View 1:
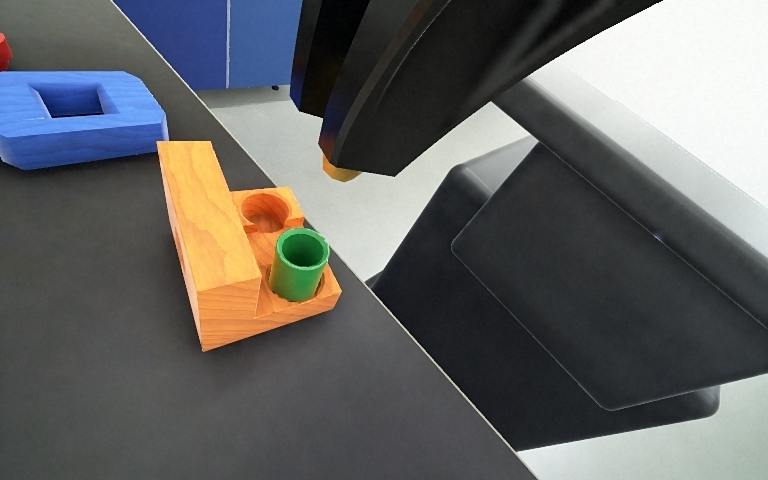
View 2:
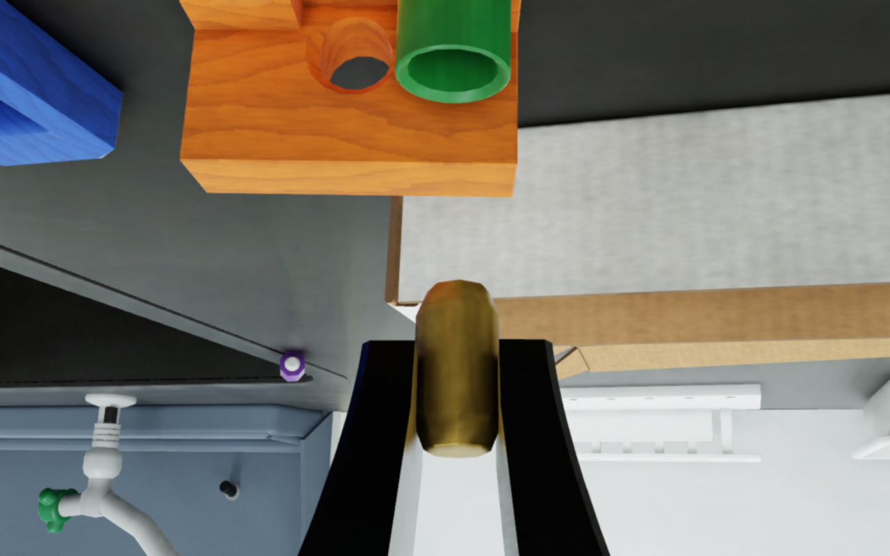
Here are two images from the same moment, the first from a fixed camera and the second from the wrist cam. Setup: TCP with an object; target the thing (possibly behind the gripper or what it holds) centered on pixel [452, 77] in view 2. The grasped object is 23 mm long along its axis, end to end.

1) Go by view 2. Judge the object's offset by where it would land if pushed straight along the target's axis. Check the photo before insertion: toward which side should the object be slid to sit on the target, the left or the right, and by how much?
The left, 1.7 mm
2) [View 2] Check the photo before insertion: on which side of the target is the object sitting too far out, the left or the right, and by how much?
The right, 1.7 mm
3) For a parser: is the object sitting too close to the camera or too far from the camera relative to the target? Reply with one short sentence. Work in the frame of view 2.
It is too close to the camera.
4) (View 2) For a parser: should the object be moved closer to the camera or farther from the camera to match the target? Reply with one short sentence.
It should be moved farther from the camera.
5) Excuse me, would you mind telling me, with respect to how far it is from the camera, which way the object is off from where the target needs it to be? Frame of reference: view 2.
Too near the camera
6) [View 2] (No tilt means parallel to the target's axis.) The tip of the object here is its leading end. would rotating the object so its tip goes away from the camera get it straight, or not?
no
